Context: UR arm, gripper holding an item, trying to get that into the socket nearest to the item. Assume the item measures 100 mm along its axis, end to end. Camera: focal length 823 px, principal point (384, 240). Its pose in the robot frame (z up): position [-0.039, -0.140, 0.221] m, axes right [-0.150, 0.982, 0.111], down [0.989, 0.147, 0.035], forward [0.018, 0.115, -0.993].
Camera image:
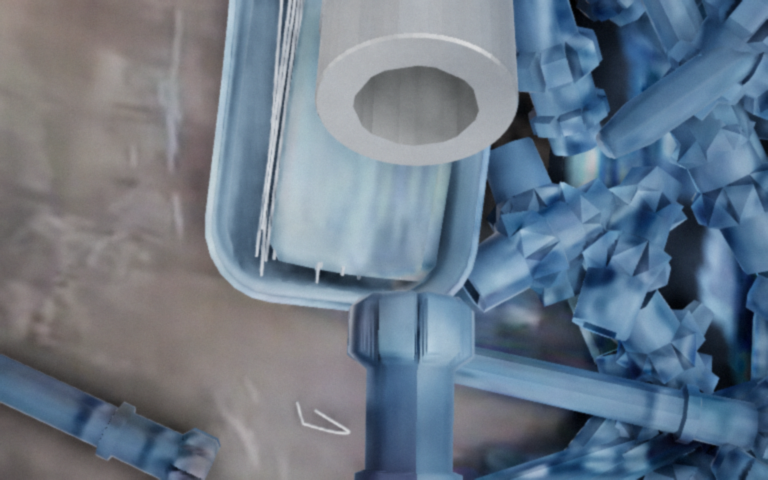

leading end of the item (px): (412, 300)
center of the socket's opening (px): (416, 108)
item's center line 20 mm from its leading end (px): (408, 443)
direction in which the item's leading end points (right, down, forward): [0.03, -0.97, 0.25]
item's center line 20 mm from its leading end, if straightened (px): (409, 437)
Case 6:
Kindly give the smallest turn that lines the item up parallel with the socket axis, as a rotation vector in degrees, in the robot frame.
[2, -15, -2]
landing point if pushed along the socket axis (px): (415, 107)
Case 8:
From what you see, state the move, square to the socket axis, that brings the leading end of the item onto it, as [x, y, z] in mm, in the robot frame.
[0.1, 0.1, -0.2]
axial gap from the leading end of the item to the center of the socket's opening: 35 mm
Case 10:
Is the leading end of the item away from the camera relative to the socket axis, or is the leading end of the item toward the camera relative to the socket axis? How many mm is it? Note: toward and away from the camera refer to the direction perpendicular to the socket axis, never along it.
0 mm
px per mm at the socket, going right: 6.1
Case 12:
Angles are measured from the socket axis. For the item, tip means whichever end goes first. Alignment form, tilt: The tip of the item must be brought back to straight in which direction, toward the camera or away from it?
The tip must be brought back 15° away from the camera.
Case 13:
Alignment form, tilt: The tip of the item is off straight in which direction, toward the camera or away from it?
The tip is off straight by 15° toward the camera.
